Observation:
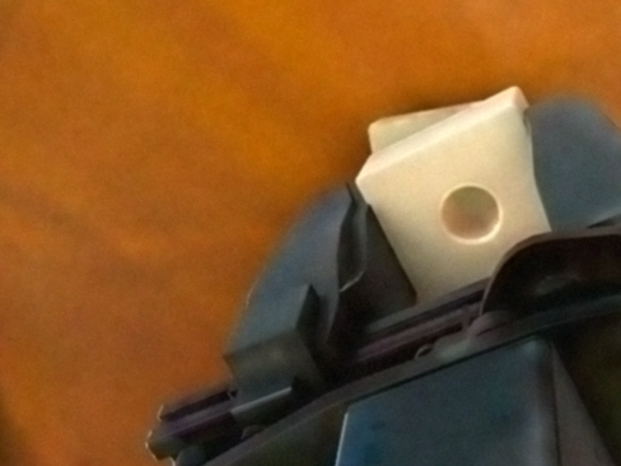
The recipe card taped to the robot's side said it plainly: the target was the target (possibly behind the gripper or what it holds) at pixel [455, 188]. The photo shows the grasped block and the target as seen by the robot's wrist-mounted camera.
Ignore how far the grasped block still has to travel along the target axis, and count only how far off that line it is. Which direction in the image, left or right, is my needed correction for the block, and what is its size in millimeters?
Left, 4 mm
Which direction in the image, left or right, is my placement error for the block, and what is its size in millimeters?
Right, 4 mm
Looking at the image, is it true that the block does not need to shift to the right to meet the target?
Yes
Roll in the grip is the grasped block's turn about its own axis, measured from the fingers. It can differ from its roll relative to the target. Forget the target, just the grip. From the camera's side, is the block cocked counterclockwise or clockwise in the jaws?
counterclockwise
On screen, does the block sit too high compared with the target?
Yes
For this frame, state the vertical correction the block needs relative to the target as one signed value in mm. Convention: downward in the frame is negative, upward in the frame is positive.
-1 mm
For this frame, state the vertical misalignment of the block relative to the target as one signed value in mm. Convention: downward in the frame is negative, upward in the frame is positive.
+1 mm
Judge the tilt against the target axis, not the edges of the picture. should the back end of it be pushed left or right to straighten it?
right
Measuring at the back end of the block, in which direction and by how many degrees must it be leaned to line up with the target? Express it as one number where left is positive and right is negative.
-2.7°
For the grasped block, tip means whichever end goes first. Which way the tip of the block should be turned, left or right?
It should be turned to the left.
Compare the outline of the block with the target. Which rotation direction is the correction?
Clockwise
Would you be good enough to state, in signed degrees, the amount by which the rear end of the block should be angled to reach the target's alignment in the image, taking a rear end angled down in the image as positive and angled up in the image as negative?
-10.4°
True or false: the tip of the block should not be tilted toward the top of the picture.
True
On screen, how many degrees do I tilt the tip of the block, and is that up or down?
10.4°, down
